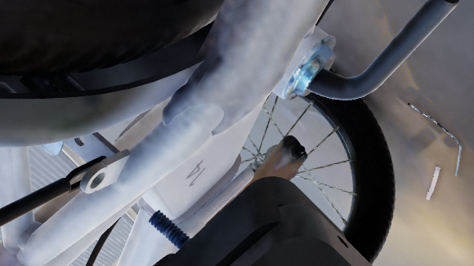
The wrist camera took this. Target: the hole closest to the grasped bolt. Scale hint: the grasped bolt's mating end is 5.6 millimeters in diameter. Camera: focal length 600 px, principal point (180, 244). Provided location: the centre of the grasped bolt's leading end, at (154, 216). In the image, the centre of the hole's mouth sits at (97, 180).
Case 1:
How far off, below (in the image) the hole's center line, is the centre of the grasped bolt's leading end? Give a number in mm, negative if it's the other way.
-4.1
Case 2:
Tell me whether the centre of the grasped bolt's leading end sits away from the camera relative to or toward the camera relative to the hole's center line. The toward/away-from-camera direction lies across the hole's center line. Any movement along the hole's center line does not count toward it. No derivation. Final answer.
Toward
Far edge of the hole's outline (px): (100, 183)
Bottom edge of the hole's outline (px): (90, 188)
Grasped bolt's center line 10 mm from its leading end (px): (176, 236)
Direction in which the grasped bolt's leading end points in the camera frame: [-0.73, -0.66, 0.18]
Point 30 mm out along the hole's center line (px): (158, 237)
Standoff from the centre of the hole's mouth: 25.8 mm
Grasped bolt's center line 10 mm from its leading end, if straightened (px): (176, 236)
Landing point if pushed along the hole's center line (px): (100, 166)
